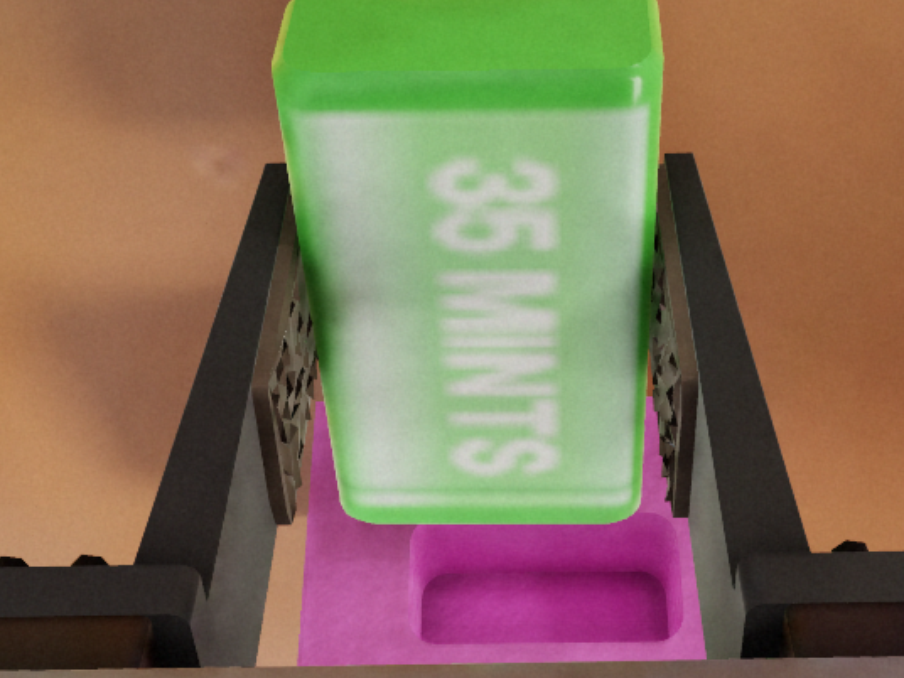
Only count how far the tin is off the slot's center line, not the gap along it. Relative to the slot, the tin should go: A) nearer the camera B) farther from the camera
A
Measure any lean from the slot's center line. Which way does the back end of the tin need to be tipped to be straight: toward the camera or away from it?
The back end needs to be tipped toward the camera.
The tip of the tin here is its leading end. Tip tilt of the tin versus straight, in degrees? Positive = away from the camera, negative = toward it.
-16°
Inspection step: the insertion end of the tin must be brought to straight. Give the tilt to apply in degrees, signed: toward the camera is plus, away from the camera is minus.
-16°
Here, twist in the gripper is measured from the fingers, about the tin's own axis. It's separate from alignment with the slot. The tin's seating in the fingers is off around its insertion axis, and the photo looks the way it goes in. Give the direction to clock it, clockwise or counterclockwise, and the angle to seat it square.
counterclockwise, 2°
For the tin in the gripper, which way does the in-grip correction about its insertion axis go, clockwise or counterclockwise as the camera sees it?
counterclockwise
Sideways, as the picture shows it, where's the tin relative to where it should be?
Too far left
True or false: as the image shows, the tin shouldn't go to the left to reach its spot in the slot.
True
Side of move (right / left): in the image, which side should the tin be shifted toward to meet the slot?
Right
